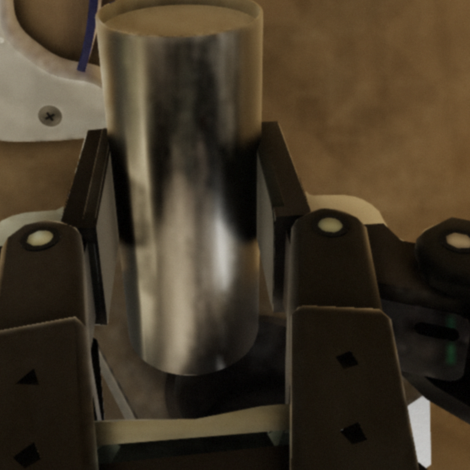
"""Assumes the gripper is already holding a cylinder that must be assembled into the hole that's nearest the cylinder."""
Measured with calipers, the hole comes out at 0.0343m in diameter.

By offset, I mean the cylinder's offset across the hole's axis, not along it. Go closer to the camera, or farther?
Closer.

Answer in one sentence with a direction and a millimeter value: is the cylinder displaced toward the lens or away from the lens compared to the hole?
It is displaced 12.8 mm away from the lens.

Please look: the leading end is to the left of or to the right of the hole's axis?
left

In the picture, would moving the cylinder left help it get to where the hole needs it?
No

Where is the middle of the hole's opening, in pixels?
x=247, y=377

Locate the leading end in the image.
x=193, y=325

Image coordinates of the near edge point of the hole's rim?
x=264, y=441

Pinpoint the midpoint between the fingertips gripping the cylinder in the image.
x=186, y=165

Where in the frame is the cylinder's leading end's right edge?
x=256, y=316

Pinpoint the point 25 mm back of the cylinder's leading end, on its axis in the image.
x=190, y=240

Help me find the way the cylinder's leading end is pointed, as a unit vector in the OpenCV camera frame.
[0.01, 0.89, 0.45]

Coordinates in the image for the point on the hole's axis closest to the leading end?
x=242, y=354
